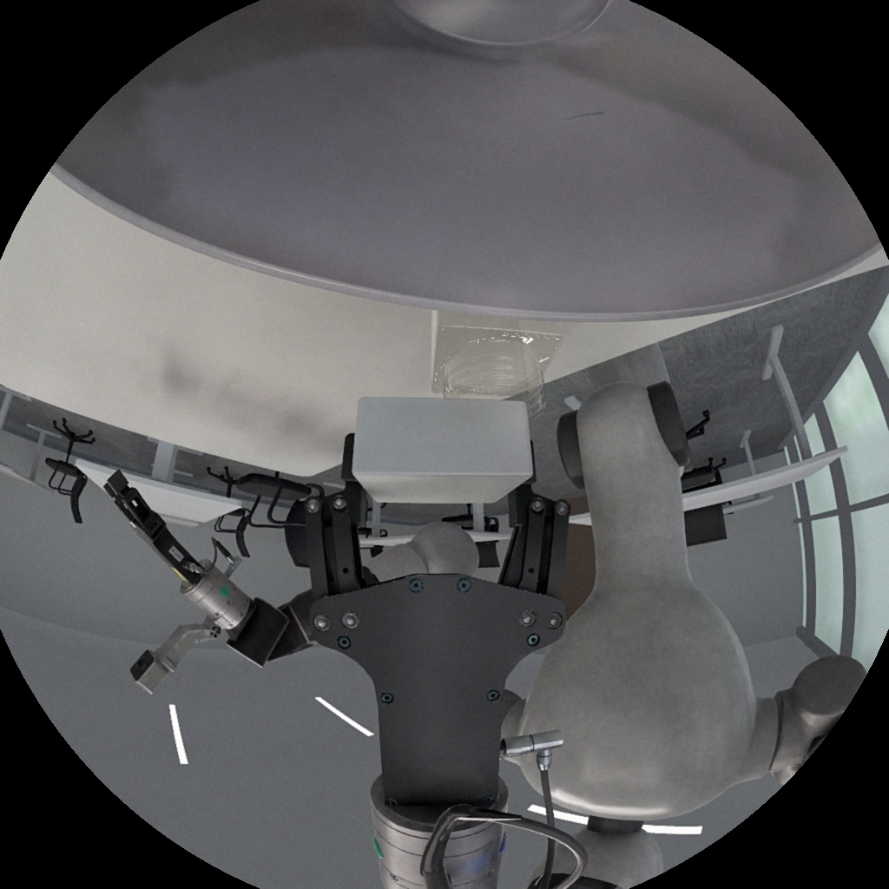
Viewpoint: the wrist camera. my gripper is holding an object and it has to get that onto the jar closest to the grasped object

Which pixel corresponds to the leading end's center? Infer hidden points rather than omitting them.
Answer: [439, 429]
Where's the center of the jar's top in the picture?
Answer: [495, 411]
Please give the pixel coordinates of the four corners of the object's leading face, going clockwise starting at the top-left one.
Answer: [357, 396], [528, 400], [493, 451], [377, 449]
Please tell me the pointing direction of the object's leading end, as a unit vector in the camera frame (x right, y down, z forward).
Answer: [-0.01, -0.95, 0.32]
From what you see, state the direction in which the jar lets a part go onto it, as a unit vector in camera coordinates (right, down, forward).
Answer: [-0.01, -0.94, 0.35]
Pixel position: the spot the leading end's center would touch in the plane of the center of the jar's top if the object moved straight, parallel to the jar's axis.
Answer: [438, 402]
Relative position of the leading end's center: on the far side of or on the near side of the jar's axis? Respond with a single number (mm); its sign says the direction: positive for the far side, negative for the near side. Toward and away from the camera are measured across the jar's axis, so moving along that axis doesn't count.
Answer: -11
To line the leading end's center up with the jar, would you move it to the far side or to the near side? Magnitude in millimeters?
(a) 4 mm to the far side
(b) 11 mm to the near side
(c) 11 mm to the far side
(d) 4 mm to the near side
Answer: c
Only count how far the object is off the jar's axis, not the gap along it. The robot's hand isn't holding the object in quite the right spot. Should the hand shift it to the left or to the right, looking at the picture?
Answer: It should shift it to the right.
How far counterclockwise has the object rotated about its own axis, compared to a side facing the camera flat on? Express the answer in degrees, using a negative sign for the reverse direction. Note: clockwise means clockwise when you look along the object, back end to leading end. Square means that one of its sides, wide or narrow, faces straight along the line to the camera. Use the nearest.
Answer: -3.3
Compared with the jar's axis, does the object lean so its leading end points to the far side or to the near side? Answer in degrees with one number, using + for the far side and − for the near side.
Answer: -1.7
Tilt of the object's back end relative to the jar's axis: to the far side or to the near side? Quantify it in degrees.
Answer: Far side, 1.7°
